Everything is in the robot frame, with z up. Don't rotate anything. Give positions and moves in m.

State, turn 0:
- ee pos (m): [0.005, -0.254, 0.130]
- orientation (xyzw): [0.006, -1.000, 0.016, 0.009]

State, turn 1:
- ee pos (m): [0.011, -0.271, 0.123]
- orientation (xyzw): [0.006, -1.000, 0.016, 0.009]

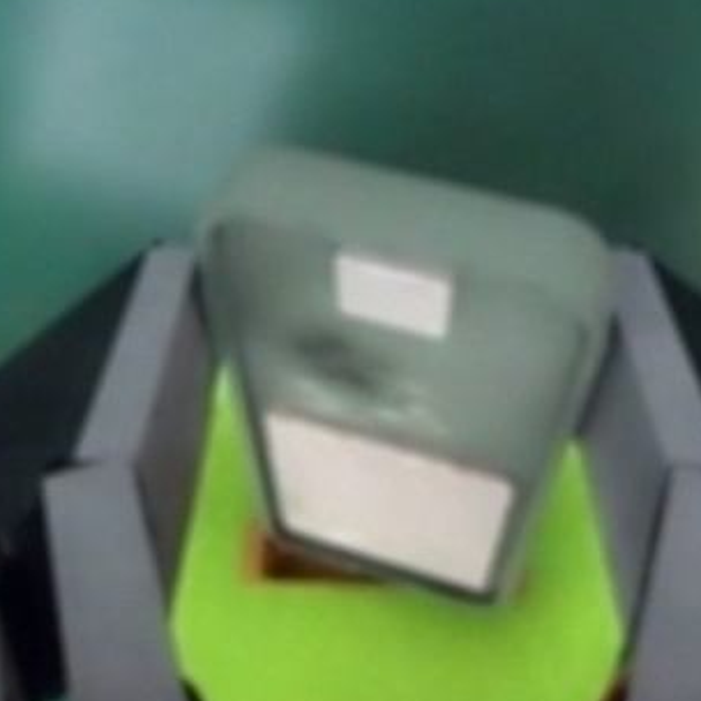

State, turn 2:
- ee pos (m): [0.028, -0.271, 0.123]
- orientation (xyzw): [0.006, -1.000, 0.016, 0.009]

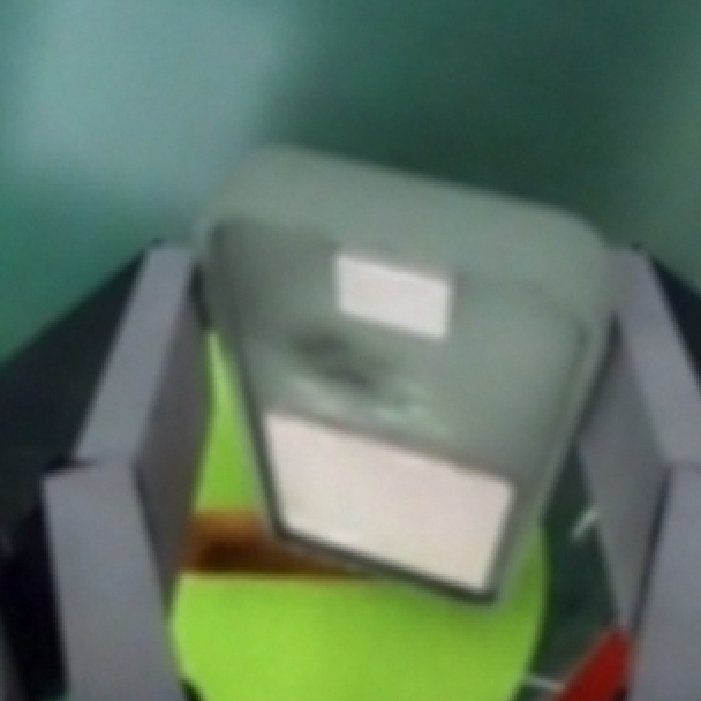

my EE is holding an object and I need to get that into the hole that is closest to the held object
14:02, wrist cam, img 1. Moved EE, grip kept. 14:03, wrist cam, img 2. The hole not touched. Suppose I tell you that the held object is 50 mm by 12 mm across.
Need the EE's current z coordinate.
0.123 m
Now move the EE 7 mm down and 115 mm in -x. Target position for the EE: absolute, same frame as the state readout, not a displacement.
[-0.087, -0.271, 0.116]
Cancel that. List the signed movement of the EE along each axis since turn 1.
[0.017, 0.000, 0.000]
